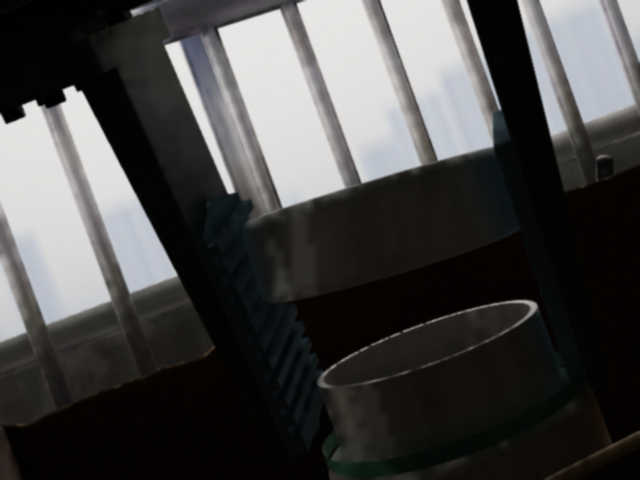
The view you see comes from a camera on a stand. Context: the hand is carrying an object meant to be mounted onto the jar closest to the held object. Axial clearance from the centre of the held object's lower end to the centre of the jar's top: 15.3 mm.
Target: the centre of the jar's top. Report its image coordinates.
(425, 342)
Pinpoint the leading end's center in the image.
(393, 265)
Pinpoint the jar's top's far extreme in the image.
(418, 325)
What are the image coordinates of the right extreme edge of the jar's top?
(536, 302)
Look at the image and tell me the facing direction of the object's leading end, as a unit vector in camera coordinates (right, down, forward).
[0.29, 0.96, 0.02]
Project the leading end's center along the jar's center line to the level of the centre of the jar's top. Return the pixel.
(421, 341)
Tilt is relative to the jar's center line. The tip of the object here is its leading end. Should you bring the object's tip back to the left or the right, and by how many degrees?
The right, 4°
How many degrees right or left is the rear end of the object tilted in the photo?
4° right.
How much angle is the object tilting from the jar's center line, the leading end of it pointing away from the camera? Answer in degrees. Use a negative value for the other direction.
-1
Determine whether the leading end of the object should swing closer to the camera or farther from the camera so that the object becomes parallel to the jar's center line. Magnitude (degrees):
Farther, 1 degree
